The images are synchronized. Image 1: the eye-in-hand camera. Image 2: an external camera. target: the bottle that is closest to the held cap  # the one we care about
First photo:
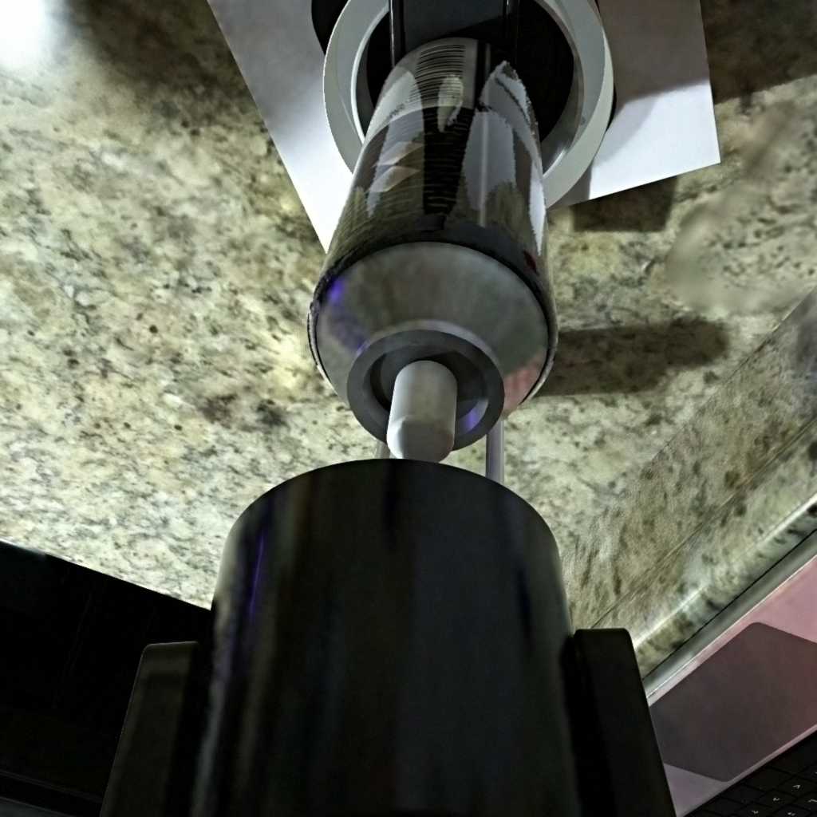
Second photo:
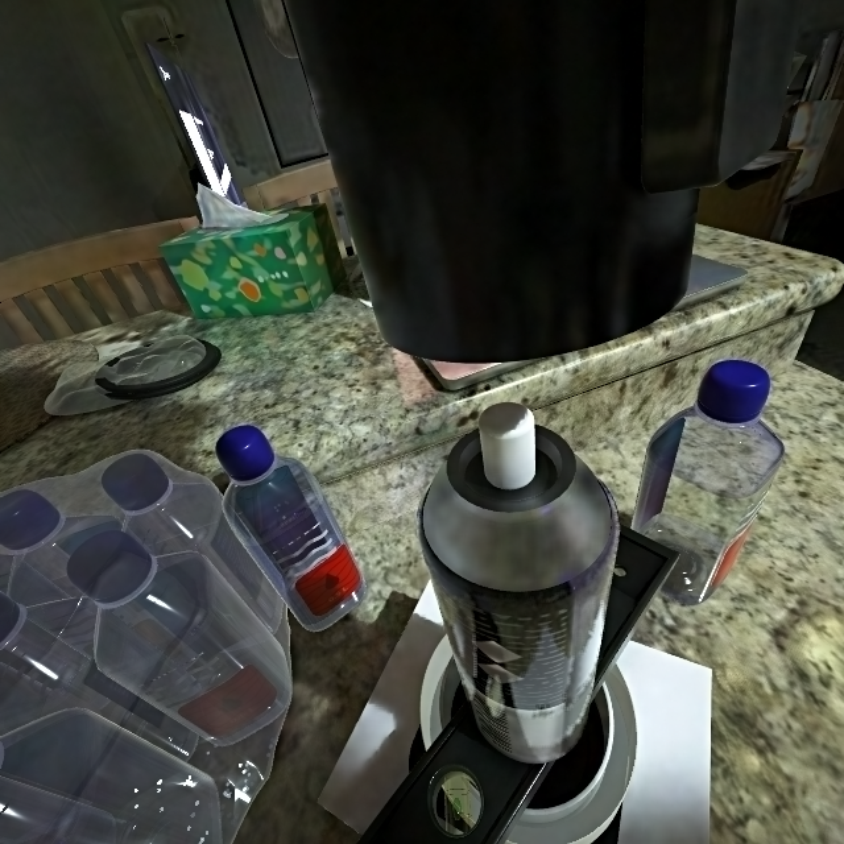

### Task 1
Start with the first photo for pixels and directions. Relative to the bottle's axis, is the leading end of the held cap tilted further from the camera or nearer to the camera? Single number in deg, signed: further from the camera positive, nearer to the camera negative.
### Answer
-1

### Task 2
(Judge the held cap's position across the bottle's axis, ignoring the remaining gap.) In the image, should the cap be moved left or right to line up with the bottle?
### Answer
Right

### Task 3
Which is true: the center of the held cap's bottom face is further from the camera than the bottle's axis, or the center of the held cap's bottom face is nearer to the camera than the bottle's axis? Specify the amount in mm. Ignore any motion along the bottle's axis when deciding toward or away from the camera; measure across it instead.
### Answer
3.5 mm further

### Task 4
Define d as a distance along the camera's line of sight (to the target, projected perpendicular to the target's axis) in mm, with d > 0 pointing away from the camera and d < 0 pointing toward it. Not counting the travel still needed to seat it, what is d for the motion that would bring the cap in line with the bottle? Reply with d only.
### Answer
-3.5

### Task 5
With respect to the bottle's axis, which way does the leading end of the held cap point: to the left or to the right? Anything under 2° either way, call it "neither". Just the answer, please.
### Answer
left
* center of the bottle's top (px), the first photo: (419, 444)
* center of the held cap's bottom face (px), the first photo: (391, 577)
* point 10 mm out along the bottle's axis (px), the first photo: (414, 484)
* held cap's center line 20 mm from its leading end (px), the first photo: (389, 696)
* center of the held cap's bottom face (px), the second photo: (519, 293)
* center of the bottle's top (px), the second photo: (506, 416)
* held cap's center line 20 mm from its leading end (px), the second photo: (507, 166)
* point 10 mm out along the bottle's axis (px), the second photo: (503, 377)
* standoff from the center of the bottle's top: 26.9 mm
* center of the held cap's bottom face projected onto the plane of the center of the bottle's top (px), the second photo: (523, 411)
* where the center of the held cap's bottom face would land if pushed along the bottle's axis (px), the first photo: (406, 458)

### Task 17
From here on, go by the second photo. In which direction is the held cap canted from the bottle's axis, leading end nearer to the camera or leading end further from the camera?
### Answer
nearer

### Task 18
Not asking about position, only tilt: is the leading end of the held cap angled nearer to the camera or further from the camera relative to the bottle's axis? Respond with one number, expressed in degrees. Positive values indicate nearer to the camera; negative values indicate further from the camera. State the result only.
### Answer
5
